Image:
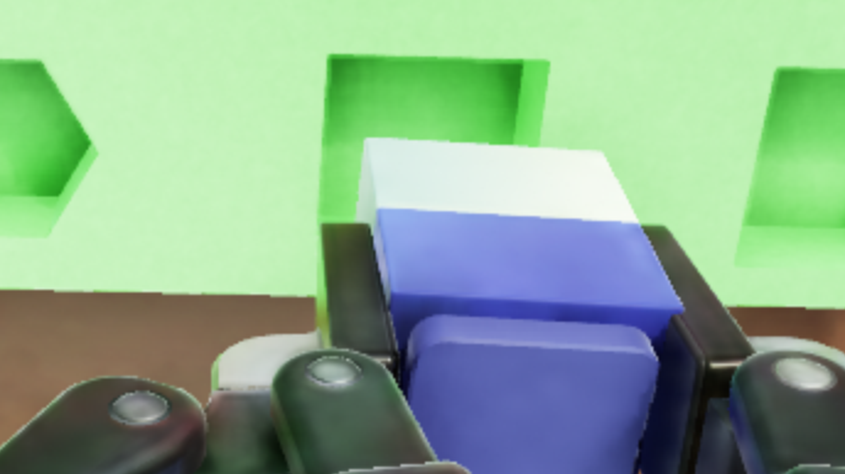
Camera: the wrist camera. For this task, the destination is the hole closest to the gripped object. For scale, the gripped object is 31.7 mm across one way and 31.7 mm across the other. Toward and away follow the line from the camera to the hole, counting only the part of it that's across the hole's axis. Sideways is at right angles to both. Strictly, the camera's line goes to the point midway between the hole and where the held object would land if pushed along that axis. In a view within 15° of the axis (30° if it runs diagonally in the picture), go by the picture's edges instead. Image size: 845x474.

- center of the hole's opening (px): (428, 161)
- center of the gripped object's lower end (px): (466, 247)
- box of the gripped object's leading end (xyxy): [340, 135, 603, 349]
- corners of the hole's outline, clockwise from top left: (327, 53), (550, 60), (523, 262), (314, 257)
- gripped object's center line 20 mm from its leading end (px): (488, 326)
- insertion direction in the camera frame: [-0.02, -0.44, 0.90]
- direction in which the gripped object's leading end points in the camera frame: [0.00, -0.51, 0.86]
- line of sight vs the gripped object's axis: 30.9°
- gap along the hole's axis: 32.5 mm
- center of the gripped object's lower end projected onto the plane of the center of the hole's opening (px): (433, 161)
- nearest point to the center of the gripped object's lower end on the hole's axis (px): (461, 247)
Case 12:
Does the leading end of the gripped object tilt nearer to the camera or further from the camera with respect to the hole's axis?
nearer
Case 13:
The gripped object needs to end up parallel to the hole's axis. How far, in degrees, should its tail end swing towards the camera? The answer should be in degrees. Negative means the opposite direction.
3.9
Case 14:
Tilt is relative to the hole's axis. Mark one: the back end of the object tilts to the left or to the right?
left
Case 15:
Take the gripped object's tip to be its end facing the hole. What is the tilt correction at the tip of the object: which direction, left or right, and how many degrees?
Left, 2.7°
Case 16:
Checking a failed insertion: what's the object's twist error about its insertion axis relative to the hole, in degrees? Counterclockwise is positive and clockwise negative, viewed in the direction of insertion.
-1.8°
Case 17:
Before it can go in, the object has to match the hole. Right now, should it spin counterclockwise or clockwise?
counterclockwise
